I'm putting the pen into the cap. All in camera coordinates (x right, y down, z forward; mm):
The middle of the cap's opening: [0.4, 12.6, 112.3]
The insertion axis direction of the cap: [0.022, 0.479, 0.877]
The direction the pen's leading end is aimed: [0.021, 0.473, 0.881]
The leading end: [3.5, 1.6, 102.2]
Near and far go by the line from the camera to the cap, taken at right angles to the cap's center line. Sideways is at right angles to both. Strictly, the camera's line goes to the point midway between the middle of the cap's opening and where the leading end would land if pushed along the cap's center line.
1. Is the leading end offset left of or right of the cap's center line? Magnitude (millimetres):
right, 3 mm
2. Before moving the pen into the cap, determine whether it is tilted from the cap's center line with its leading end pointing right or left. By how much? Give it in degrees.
0°
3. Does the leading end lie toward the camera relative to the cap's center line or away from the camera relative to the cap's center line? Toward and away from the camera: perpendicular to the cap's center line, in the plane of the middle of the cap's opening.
away
